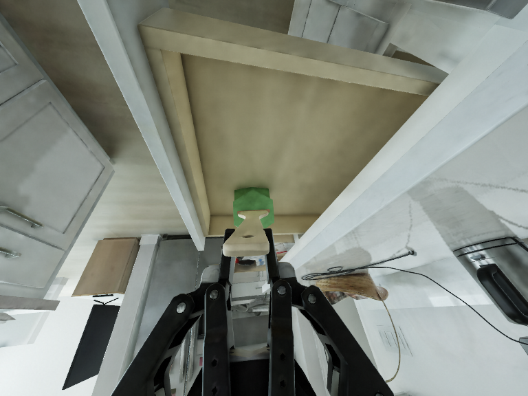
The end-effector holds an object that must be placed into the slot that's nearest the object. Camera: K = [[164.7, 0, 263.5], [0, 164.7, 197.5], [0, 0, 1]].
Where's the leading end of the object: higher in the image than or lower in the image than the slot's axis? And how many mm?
Unclear from this view: probably between 7 mm higher and 4 mm lower. A closer look or another angle would help.

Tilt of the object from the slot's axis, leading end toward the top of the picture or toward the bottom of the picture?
Up

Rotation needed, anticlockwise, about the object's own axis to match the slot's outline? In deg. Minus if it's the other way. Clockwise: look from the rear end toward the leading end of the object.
+1

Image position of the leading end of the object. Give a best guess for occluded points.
x=253, y=211

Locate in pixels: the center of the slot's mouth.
x=253, y=211

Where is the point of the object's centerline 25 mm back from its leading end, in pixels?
x=253, y=212

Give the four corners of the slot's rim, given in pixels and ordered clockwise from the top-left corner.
x=240, y=211, x=267, y=209, x=267, y=212, x=240, y=214

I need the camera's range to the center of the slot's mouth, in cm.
39.1 cm

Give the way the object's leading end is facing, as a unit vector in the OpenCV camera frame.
[-0.05, 0.01, 1.00]

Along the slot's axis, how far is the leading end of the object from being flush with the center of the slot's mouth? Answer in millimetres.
Can't tell exactly from nearly end-on: probably 0 to 16 mm. A look from the side would help.

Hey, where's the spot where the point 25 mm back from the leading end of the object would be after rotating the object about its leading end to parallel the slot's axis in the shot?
x=254, y=209

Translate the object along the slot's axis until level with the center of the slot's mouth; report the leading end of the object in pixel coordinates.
x=253, y=211
